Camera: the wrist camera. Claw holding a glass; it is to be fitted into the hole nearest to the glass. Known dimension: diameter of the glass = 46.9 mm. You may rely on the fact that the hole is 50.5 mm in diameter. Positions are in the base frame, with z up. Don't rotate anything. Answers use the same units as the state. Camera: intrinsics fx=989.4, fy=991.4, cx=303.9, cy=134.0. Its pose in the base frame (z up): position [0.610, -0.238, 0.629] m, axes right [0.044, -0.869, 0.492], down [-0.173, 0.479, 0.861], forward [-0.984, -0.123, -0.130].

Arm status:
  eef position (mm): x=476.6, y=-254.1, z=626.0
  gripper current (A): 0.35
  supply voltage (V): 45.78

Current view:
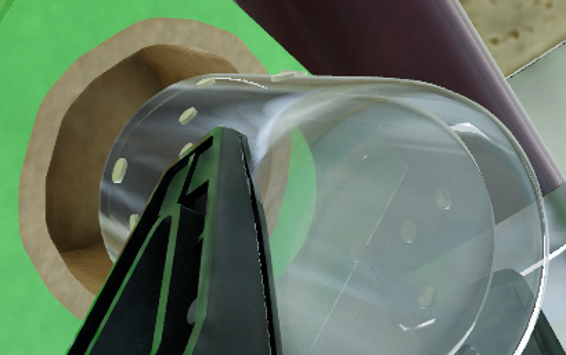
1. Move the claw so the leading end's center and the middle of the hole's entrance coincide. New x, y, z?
x=465.8, y=-248.2, z=617.4
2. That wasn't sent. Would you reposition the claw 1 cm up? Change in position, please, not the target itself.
x=0.0, y=0.0, z=10.0
